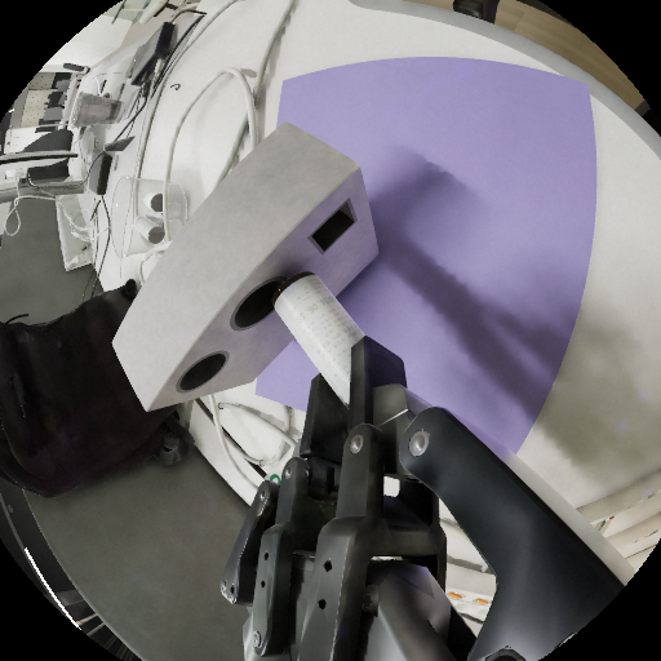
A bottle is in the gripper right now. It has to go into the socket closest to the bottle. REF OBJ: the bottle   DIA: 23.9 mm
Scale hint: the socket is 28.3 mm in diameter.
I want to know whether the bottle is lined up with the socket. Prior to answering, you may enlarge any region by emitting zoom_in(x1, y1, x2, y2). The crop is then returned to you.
zoom_in(170, 220, 370, 420)
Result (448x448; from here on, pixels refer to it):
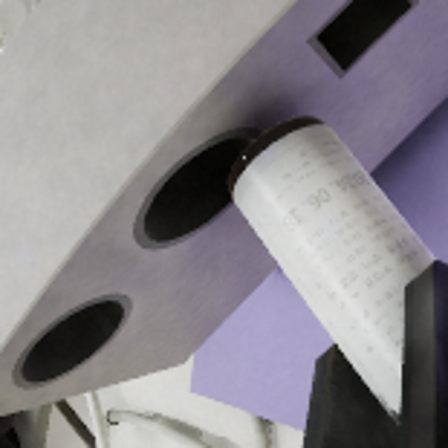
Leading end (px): (274, 153)
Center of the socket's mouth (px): (202, 191)
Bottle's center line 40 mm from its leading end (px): (396, 314)
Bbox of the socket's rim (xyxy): [143, 137, 258, 241]
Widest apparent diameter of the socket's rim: 144 px
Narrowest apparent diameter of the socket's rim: 59 px
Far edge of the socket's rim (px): (223, 208)
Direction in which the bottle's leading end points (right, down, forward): [-0.59, -0.77, 0.22]
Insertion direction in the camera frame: [-0.67, -0.72, 0.18]
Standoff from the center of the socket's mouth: 3.1 mm
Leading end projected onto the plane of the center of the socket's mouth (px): (264, 143)

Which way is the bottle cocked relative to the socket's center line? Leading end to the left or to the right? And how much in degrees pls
Right, 6°

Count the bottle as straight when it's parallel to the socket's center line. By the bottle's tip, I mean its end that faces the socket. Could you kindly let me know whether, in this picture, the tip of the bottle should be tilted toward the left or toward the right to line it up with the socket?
The tip should be tilted toward the left.

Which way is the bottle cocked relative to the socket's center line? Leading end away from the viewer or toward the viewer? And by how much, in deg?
Away, 2°

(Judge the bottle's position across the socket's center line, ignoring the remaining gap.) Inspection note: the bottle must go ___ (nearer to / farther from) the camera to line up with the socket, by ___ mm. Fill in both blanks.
Nearer to, 2.9 mm

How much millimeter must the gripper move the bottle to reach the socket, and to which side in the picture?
15.6 mm to the left

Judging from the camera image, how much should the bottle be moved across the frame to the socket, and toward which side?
15.6 mm toward the left
